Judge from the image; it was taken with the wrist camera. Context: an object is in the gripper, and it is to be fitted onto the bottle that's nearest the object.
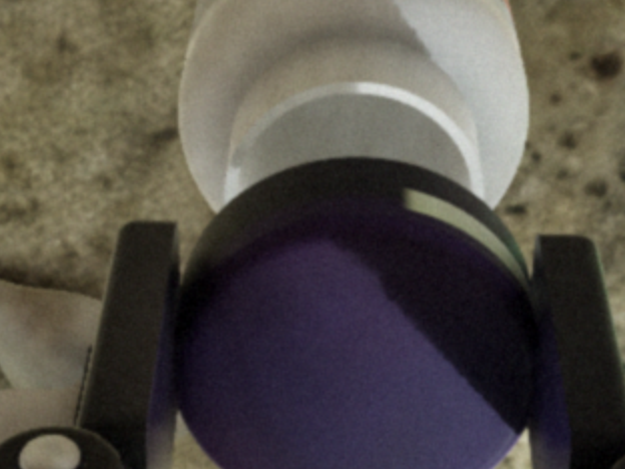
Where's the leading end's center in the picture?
[355, 309]

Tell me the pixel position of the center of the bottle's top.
[354, 200]

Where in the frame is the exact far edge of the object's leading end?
[357, 444]

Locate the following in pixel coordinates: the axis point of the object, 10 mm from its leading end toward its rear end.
[356, 361]

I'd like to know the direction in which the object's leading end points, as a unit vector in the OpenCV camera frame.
[0.01, -0.57, 0.82]

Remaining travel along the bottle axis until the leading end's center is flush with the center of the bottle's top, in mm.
28.4 mm

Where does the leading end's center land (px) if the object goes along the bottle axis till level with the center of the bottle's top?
[354, 187]

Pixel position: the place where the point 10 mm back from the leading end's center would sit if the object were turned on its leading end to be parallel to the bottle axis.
[356, 360]

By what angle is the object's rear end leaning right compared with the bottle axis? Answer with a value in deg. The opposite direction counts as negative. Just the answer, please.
0

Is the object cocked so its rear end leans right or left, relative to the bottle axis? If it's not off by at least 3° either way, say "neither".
neither

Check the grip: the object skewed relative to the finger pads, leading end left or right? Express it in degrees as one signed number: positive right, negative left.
0

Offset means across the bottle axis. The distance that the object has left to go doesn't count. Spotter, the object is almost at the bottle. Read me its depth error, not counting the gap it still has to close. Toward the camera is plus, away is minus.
+2.0 mm

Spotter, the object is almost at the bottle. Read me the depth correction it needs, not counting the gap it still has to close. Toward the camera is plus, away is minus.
-2.0 mm
